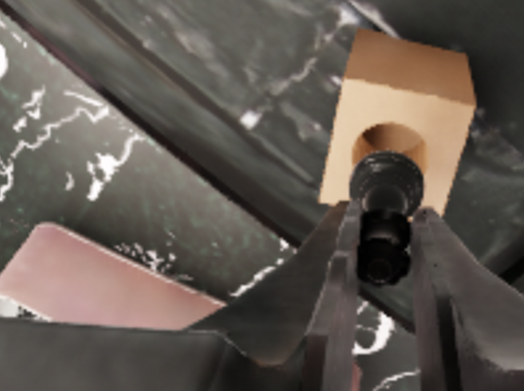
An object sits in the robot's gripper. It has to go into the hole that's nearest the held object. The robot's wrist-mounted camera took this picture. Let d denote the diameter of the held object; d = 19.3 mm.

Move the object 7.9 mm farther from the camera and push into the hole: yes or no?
No. Tilt the object's tail end 4 degrees farther from the camera, pivoting on its leading end. Then make that move, and guide it straight in.
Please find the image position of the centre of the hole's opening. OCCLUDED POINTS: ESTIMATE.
(390, 157)
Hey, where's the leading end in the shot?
(387, 183)
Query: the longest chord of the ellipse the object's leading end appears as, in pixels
75
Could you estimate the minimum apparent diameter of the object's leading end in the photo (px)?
67
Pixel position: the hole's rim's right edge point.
(429, 160)
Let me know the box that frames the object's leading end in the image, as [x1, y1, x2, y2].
[349, 149, 424, 216]
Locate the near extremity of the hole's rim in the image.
(393, 122)
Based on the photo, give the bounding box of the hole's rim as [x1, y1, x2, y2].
[351, 122, 429, 191]
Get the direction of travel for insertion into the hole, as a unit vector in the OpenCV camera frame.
[0.02, -0.48, 0.88]
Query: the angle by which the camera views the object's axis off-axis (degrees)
27
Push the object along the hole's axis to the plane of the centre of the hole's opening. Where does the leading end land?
(391, 134)
